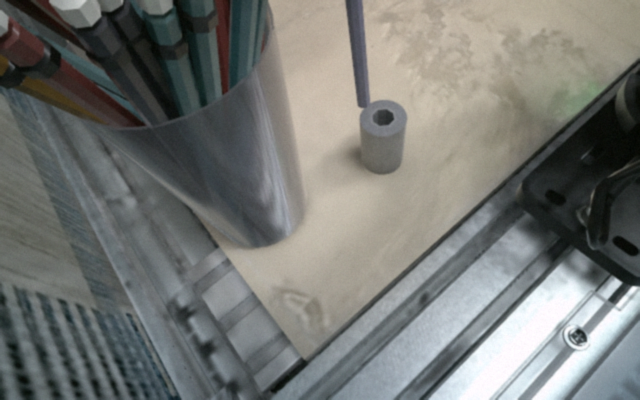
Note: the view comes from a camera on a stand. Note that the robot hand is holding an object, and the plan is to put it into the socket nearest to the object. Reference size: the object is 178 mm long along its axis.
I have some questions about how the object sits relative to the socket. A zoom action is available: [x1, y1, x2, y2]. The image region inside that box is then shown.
[300, 40, 420, 160]
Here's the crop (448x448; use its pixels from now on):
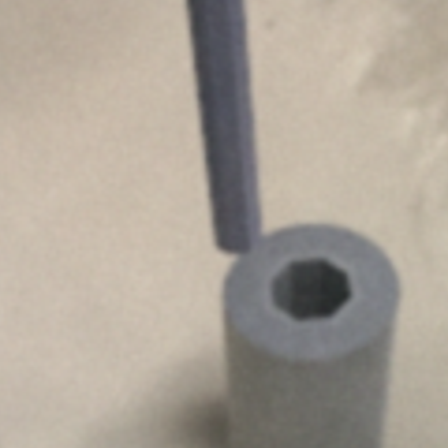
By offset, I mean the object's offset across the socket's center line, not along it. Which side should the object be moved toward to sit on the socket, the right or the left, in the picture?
right
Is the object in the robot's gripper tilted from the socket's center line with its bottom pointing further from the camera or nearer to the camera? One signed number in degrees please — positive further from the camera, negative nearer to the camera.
-3
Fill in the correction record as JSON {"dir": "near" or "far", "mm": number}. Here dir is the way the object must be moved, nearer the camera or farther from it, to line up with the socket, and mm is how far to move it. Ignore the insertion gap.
{"dir": "far", "mm": 4.1}
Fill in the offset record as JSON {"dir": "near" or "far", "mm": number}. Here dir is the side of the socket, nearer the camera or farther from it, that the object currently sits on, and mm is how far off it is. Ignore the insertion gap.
{"dir": "near", "mm": 4.1}
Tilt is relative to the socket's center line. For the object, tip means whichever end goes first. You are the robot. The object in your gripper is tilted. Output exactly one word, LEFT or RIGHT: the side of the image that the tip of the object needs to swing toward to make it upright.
LEFT
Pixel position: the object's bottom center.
(238, 240)
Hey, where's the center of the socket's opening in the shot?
(310, 289)
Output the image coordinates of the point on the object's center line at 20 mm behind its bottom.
(227, 128)
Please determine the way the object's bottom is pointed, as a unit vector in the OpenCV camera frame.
[0.17, 0.51, 0.84]
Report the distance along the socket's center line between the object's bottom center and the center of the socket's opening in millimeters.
15.8 mm
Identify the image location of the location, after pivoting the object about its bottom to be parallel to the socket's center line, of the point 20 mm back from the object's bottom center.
(234, 132)
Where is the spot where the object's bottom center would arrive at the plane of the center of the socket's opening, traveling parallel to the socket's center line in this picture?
(241, 312)
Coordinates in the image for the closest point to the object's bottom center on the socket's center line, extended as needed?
(312, 215)
